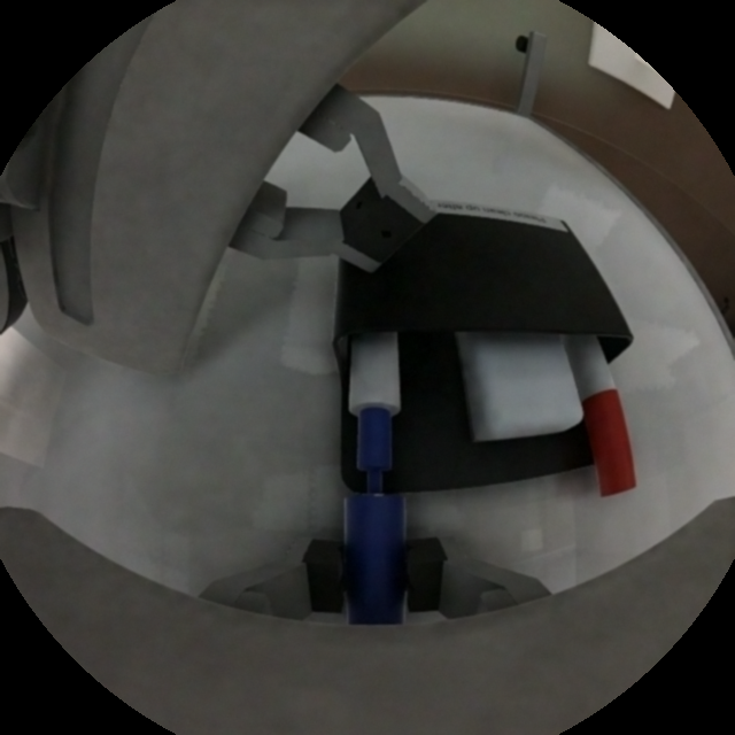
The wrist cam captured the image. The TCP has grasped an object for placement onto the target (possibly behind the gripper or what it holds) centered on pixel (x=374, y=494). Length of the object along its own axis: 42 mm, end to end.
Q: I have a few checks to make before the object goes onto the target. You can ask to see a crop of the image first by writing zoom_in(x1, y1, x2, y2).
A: zoom_in(300, 460, 440, 600)
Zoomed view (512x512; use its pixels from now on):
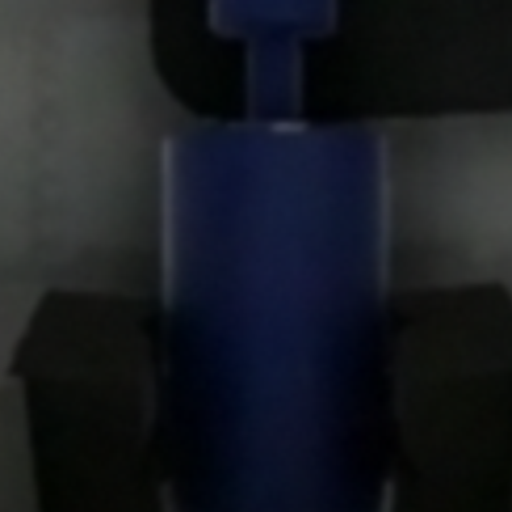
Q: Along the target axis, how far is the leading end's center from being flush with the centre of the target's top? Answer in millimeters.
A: 1.6 mm
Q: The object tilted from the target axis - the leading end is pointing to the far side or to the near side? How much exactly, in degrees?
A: Far side, 5°
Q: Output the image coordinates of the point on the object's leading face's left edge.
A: (164, 141)
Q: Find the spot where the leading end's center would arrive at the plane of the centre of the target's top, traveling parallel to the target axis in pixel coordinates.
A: (274, 124)
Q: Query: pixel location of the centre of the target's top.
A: (273, 124)
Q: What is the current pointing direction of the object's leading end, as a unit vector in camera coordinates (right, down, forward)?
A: [0.00, -0.84, 0.54]
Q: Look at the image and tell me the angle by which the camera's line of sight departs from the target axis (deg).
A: 88°
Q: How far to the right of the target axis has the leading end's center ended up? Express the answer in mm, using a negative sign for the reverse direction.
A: 0.2
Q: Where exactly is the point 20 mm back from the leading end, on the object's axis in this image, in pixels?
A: (277, 370)
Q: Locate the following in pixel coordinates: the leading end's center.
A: (275, 142)
